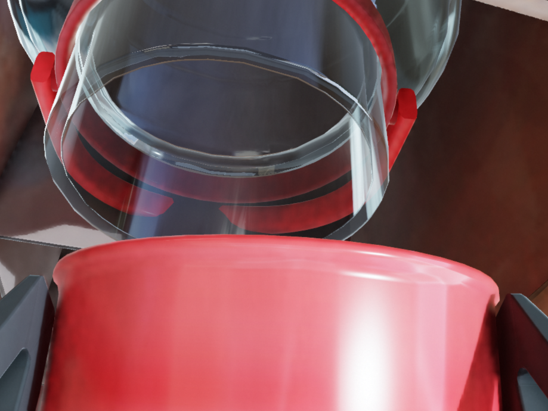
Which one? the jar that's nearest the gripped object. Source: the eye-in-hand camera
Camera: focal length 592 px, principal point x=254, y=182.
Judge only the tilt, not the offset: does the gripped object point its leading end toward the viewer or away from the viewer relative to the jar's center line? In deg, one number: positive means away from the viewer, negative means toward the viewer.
-17.9
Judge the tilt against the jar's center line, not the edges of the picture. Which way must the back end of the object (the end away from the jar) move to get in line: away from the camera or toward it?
Toward it
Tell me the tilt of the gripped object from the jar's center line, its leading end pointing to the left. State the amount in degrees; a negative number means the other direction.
0.4
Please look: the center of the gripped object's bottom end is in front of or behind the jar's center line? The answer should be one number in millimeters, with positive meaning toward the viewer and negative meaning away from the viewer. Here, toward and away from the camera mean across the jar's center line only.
-3
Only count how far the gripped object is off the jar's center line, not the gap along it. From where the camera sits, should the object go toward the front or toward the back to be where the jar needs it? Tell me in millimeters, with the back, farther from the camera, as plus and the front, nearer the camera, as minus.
-3 mm
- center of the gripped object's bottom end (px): x=272, y=290
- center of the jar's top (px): x=217, y=183
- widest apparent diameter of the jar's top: 345 px
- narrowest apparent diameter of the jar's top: 217 px
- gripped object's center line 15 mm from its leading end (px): x=270, y=350
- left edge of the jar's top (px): x=46, y=171
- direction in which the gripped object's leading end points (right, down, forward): [0.05, -0.94, 0.35]
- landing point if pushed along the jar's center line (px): x=275, y=194
